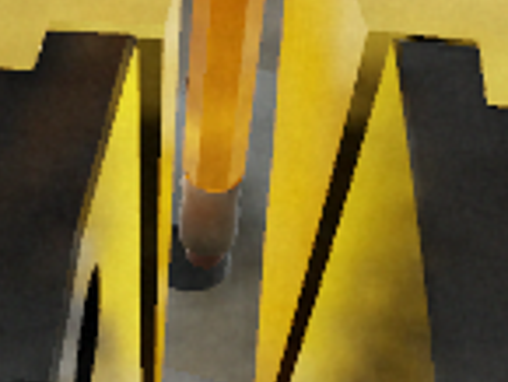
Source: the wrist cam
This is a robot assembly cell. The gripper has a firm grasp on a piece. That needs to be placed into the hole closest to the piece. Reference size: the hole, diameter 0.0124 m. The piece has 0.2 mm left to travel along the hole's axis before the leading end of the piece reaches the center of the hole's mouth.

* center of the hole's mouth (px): (186, 257)
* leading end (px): (205, 254)
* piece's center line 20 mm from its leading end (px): (215, 146)
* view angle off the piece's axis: 42°
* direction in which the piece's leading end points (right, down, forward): [-0.04, 0.74, 0.68]
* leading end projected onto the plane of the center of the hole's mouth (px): (205, 255)
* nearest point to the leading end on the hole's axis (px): (186, 256)
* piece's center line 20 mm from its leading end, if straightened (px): (225, 143)
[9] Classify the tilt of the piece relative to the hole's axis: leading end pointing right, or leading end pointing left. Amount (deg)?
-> 3° right
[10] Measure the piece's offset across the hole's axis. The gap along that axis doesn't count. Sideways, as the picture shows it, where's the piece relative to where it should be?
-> Too far right
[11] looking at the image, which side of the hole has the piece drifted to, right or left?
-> right
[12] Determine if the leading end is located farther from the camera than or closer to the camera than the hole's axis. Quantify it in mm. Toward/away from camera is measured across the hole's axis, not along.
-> 0.9 mm farther
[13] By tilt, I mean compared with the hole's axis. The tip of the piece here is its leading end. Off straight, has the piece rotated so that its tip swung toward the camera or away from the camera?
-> Away from the camera
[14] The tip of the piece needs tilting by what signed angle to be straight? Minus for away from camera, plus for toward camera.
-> +3°
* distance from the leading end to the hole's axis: 2.6 mm
